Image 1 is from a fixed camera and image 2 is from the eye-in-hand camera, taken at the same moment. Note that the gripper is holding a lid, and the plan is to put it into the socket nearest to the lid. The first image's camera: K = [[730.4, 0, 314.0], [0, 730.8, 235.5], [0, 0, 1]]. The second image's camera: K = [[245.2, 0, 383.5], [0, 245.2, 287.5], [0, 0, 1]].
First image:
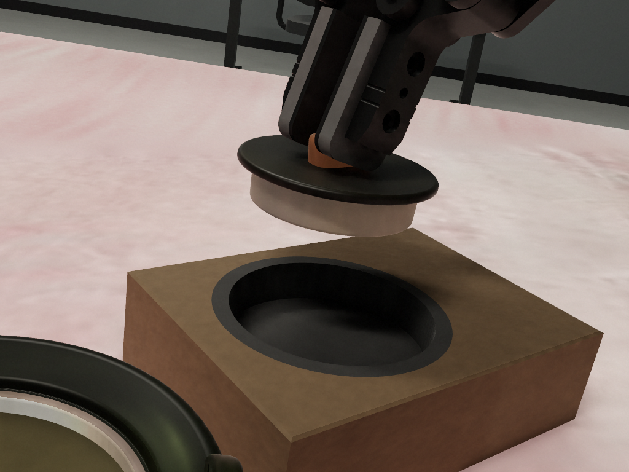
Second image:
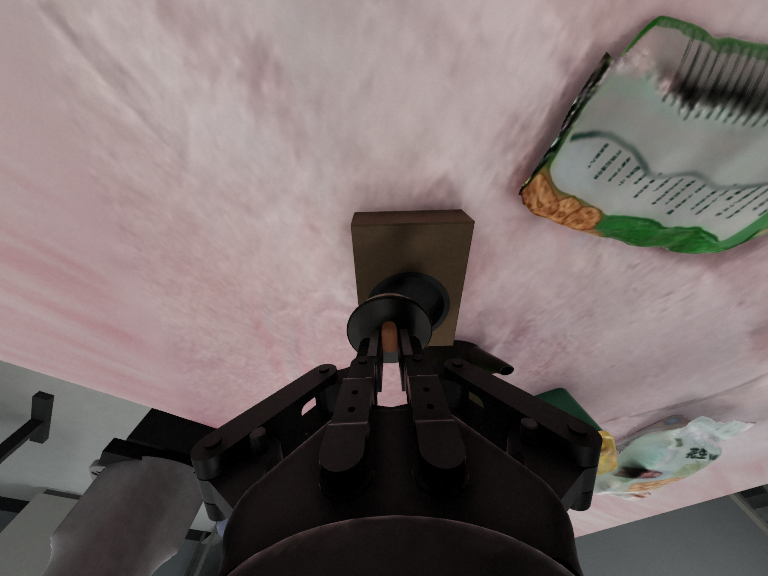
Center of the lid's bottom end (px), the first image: [331, 206]
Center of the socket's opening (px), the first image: [332, 307]
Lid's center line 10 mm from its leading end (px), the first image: [336, 174]
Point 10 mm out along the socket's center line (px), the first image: [338, 276]
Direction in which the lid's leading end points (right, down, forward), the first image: [-0.16, 0.92, 0.35]
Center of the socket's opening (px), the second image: [408, 308]
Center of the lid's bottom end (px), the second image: [389, 321]
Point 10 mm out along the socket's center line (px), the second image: [409, 316]
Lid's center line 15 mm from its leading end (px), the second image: [389, 334]
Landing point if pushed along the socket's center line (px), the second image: [387, 301]
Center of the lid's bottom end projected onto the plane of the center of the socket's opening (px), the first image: [319, 279]

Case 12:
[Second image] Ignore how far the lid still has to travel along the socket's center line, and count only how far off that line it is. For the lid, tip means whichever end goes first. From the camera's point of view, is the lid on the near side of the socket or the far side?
The near side.

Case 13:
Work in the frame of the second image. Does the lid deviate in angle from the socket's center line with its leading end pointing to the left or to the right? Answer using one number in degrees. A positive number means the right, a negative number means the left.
0.5

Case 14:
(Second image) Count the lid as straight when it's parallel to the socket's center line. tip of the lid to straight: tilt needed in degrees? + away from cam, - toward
-1.8°

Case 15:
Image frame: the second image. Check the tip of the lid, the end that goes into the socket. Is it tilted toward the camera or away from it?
Away from it
